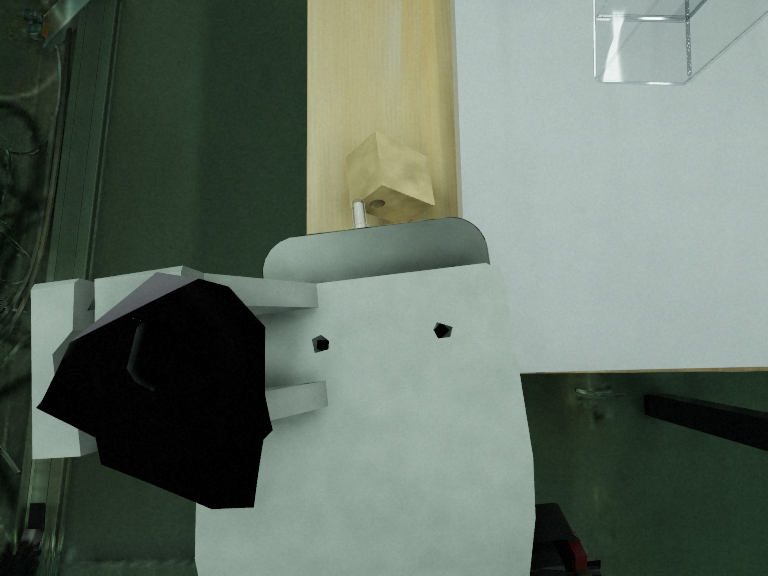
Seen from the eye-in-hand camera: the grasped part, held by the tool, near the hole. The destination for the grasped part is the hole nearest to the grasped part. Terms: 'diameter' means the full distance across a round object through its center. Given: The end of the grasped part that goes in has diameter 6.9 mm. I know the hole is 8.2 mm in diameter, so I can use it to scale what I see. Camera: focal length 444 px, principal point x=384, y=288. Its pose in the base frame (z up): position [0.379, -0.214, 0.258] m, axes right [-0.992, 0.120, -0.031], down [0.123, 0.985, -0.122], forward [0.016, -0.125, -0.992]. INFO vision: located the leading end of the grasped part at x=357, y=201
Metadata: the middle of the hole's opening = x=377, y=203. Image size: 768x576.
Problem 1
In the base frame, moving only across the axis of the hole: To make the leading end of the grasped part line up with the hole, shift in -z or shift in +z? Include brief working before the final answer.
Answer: Move right ≈ 10.0 mm, along [-1.00, 0.01, -0.03]
Move away from the camera ≈ 5.2 mm, along [0.03, 0.22, -0.97]
z: 10.0 × -0.03 + 5.2 × -0.97 = -5.3 mm
Answer: -z
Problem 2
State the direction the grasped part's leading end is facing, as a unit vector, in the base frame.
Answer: [0.00, -0.96, -0.29]
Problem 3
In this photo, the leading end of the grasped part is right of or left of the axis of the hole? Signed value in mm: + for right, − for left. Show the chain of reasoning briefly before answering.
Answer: Leading end at x=357, y=201, hole at x=377, y=203
Gap along the axis ≈ 0.3 mm
Pushed straight in, it lands at x=357, y=200
Its miss has a component of 19.1 px left
Scale that way ≈ 1.92 px/mm
Offset = 19.1 / 1.92 = 9.9 mm
Answer: -9.9
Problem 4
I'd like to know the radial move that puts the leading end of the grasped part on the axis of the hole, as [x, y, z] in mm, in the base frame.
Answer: [-9.8, 1.2, -5.4]
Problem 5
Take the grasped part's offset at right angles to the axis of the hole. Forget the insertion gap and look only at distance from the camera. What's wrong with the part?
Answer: Too close to the camera.
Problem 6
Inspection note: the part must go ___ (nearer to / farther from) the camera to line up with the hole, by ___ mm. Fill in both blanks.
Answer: Farther from, 5.2 mm
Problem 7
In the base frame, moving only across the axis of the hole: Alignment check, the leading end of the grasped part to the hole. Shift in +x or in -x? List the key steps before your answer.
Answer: Move right ≈ 10.0 mm, along [-1.00, 0.01, -0.03]
Move away from the camera ≈ 5.2 mm, along [0.03, 0.22, -0.97]
x: 10.0 × -1.0 + 5.2 × 0.03 = -9.8 mm
Answer: -x
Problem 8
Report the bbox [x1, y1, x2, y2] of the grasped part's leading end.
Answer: [351, 197, 364, 205]
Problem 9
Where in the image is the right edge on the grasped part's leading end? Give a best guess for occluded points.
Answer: x=364, y=200
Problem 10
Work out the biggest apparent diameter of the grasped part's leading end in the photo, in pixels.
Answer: 13 px
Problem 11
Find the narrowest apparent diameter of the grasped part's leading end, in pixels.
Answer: 8 px
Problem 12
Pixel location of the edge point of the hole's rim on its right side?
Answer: x=385, y=203
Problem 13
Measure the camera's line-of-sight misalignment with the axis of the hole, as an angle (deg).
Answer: 59 degrees
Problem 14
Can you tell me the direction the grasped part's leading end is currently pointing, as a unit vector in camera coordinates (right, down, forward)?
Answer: [-0.11, -0.90, 0.41]
